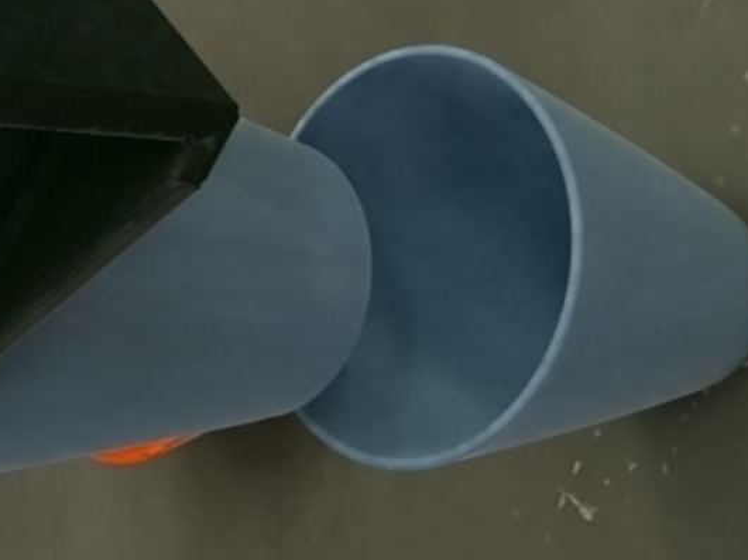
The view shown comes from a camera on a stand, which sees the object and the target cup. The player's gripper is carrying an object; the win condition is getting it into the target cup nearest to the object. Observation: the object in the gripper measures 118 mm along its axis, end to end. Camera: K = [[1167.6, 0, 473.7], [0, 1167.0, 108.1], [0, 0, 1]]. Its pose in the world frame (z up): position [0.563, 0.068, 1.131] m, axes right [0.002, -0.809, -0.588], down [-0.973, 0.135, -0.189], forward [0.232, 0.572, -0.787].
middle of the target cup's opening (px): (398, 249)
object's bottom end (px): (268, 276)
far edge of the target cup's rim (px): (260, 234)
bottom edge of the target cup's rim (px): (371, 455)
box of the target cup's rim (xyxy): [258, 57, 568, 455]
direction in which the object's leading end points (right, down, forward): [0.57, 0.19, 0.80]
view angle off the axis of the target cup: 40°
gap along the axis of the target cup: 15.3 mm
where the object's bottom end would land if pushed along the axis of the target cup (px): (320, 281)
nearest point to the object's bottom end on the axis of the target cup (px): (348, 242)
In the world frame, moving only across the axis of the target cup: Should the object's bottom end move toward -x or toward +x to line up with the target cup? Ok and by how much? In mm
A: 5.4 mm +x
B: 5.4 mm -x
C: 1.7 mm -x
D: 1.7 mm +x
A
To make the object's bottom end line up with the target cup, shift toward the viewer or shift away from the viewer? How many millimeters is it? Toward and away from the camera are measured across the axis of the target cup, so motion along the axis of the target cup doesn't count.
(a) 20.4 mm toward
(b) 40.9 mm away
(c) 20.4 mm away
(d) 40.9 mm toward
a
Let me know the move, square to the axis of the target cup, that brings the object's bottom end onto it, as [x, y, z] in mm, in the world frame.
[5.4, -21.4, 0.0]
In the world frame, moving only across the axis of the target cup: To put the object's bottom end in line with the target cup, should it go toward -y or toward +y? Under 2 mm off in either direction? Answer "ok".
-y
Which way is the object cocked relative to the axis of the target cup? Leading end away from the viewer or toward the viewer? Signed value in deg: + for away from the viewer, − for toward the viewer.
1
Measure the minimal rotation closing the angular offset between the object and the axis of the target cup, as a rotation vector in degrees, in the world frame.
[-1, 0, 0]
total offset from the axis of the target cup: 22.1 mm
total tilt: 1°
